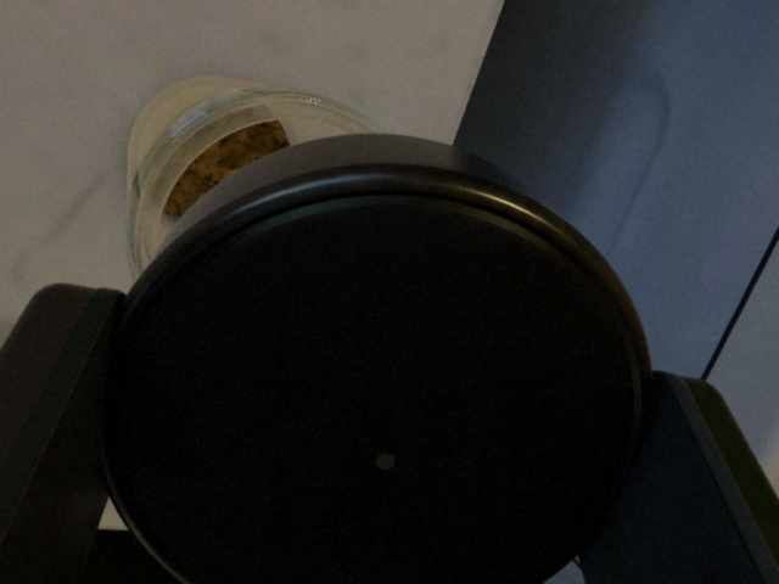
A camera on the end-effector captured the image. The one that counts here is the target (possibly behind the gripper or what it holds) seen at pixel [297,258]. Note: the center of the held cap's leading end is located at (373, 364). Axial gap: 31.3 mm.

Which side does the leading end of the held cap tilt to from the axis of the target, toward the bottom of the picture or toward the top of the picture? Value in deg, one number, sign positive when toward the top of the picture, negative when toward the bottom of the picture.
3
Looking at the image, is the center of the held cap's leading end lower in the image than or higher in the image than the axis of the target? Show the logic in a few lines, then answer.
Leading end at (373, 364), target at (297, 258)
Gap along the axis ≈ 31.3 mm
Pushed straight on, it lands at (301, 274)
Its miss has a component of 16.8 px toward the bottom of the picture
Scale that way ≈ 6.33 px/mm
Offset = 16.8 / 6.33 = 2.7 mm
So: lower
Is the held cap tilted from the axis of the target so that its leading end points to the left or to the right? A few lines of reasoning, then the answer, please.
Leading end at (373, 364)
10 mm back along its center line: (381, 418)
If it were straight, that would be at (409, 410)
The difference has a component of 27.4 px to the left
At about 10.0 px/mm, that's 27.4 / 10.0 = 2.7 mm
Its back end leans asin(2.7 / 10) = 16° that way, so its leading end points to the right
So: right
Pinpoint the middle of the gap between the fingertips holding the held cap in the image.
(379, 382)
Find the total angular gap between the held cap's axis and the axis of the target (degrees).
16°
